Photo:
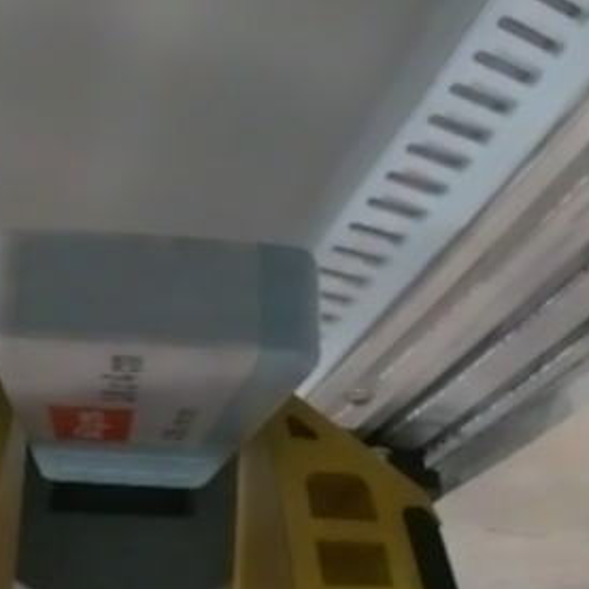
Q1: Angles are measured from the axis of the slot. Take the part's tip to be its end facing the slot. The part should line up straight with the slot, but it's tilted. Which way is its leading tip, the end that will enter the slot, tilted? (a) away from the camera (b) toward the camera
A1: a
